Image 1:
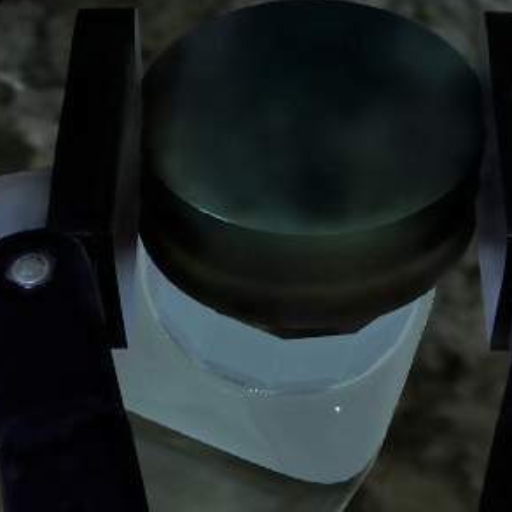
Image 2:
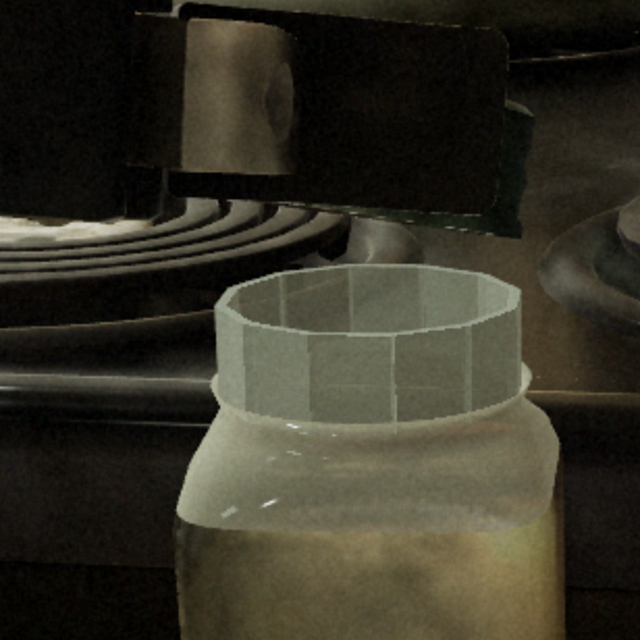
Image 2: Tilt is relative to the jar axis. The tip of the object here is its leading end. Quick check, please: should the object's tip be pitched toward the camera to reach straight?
No

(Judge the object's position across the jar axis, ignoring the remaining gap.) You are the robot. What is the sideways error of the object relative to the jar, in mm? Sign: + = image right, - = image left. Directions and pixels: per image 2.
-3.0 mm

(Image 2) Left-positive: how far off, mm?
3.0 mm

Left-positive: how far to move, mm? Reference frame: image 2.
-3.0 mm

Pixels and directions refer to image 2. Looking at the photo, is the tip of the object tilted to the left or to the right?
To the left.

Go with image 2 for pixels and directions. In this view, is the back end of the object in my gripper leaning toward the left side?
No
